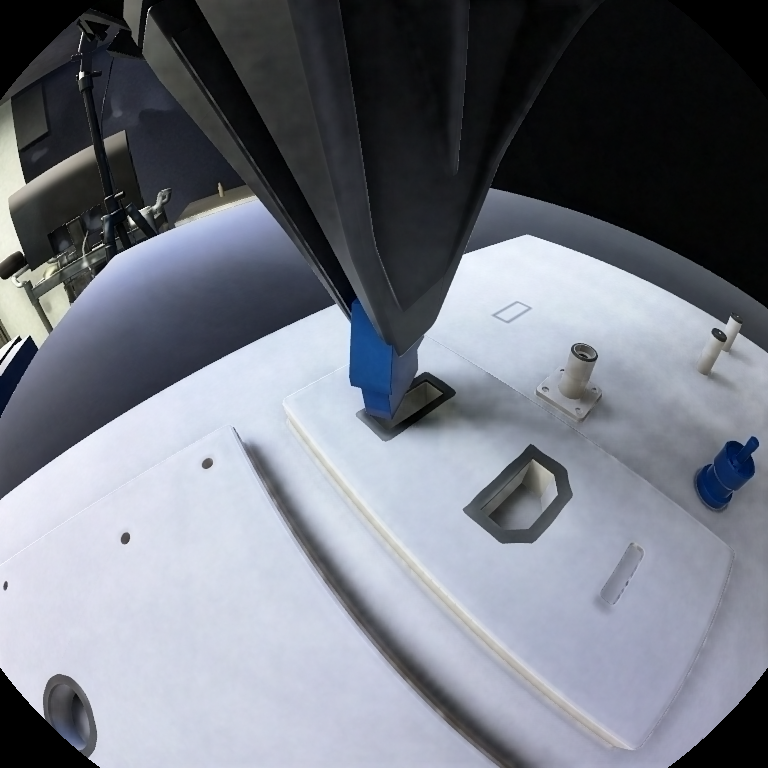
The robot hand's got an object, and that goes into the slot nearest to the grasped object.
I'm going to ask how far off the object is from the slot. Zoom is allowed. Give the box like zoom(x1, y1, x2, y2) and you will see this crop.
zoom(280, 290, 470, 480)
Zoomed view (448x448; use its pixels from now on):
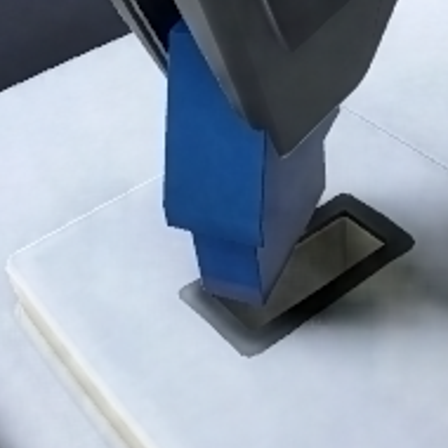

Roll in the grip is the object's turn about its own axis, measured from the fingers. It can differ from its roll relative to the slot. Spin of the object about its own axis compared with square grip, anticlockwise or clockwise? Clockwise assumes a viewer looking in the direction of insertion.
Anticlockwise

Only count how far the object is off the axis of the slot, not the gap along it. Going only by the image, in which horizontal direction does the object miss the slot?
Leftward

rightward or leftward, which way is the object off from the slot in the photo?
leftward

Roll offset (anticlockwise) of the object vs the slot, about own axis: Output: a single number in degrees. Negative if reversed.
29

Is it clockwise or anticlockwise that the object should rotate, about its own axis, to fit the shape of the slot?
Clockwise

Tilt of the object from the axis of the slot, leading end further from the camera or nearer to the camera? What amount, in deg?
0 degrees

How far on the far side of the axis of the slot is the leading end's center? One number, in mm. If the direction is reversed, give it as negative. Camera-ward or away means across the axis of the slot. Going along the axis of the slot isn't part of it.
0.1

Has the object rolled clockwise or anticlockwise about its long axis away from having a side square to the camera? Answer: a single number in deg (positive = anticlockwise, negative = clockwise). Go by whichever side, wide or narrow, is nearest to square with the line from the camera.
-26

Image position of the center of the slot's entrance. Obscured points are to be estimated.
(301, 266)

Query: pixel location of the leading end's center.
(268, 236)

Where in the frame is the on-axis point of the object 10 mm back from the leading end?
(259, 160)

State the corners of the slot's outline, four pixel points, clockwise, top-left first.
(208, 291), (344, 208), (390, 242), (251, 333)

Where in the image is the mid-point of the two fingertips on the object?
(273, 86)

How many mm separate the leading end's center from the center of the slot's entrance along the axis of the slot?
4.7 mm

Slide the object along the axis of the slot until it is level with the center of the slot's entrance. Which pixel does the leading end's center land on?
(271, 267)
